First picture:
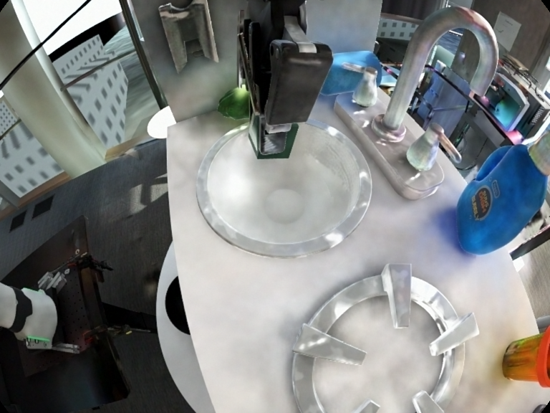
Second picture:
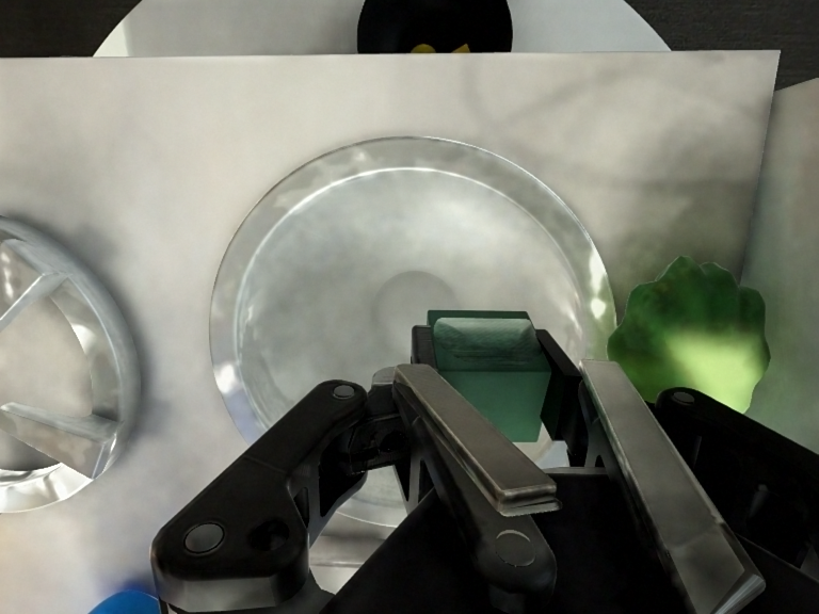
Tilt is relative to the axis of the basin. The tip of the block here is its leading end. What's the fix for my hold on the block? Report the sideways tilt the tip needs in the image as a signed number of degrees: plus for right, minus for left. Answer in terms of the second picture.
4.6°
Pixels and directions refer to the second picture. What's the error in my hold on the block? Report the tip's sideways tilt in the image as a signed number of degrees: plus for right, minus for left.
-4.6°
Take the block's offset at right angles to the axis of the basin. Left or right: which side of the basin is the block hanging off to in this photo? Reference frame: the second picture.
right
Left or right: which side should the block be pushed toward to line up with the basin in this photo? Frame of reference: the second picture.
left
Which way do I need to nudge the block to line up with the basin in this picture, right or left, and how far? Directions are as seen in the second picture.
Left, 26.0 mm
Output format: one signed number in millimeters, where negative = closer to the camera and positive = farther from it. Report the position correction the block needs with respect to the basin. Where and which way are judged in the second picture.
6.3
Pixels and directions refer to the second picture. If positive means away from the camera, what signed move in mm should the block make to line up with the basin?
+6.3 mm
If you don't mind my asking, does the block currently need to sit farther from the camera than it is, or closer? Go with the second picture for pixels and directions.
farther
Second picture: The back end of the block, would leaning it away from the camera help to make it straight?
No
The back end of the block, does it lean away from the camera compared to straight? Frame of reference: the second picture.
Yes
